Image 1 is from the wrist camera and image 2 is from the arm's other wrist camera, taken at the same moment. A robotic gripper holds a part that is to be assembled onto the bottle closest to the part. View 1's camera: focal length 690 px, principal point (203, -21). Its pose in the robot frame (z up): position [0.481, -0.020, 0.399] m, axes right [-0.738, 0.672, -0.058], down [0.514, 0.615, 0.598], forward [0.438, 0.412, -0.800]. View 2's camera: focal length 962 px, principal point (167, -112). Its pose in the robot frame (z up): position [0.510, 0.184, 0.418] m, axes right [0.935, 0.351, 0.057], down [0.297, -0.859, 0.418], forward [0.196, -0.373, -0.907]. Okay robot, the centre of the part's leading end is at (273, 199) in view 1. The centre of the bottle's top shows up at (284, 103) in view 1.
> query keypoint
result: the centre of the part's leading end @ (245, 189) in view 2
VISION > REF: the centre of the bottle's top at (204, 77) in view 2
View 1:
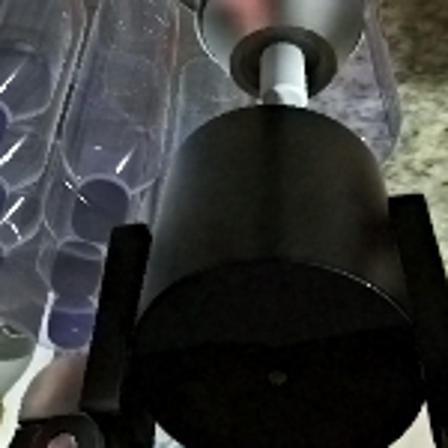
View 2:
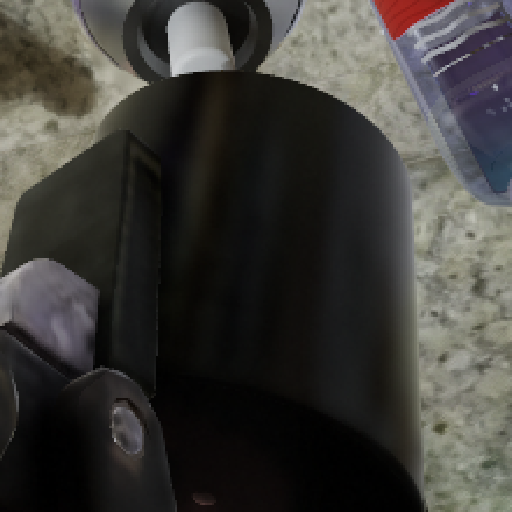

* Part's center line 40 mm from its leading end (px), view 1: (276, 345)
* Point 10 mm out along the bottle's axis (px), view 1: (286, 132)
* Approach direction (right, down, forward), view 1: [0.06, -0.60, 0.80]
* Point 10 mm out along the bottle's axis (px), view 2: (209, 111)
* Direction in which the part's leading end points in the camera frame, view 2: [0.17, -0.54, 0.82]
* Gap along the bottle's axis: 27.8 mm
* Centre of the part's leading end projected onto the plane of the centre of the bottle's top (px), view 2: (226, 84)
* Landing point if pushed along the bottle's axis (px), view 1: (271, 110)
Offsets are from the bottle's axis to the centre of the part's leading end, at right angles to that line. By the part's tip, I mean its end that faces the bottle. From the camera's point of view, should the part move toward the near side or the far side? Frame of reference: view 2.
Toward the near side.
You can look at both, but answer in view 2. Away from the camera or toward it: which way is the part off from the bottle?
away
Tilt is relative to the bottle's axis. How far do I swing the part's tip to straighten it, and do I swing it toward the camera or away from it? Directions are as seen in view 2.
7°, away from the camera
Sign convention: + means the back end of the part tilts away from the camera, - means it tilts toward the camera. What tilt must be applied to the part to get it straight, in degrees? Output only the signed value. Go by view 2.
-7
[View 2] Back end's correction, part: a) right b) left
a
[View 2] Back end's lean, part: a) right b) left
b
